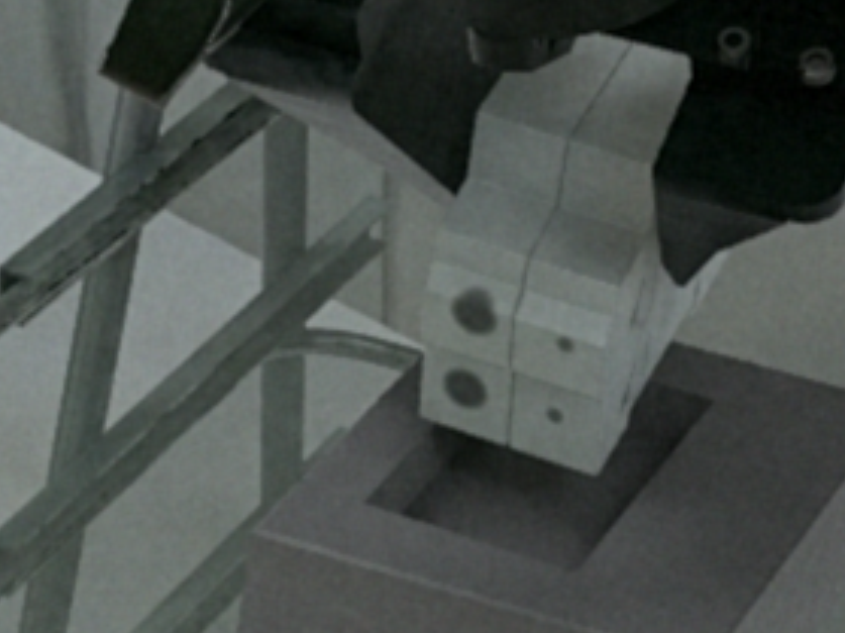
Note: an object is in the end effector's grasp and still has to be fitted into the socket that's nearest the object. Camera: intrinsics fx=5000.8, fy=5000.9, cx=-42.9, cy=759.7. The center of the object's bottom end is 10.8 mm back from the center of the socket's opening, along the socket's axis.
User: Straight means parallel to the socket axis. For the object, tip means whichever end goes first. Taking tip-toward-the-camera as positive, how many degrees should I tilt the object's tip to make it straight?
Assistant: 14 degrees
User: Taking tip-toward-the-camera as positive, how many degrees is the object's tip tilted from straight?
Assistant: -14 degrees
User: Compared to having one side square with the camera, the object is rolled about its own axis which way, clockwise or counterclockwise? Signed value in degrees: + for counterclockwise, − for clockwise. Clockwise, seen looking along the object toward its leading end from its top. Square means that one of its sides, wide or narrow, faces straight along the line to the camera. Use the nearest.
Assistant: -17
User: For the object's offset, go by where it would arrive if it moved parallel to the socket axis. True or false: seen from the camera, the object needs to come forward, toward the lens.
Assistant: True
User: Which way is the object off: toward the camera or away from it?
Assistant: Away from the camera, 24.5 mm.
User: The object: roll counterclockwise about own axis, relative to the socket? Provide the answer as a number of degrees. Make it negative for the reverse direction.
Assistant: 0
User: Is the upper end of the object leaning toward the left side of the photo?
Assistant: Yes
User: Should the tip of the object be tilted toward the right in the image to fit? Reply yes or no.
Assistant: no
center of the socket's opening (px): (543, 450)
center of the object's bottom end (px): (577, 332)
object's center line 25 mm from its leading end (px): (588, 216)
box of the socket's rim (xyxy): [358, 337, 719, 572]
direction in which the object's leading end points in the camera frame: [0.02, 0.72, 0.70]
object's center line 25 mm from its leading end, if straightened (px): (600, 199)
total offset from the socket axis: 24.6 mm
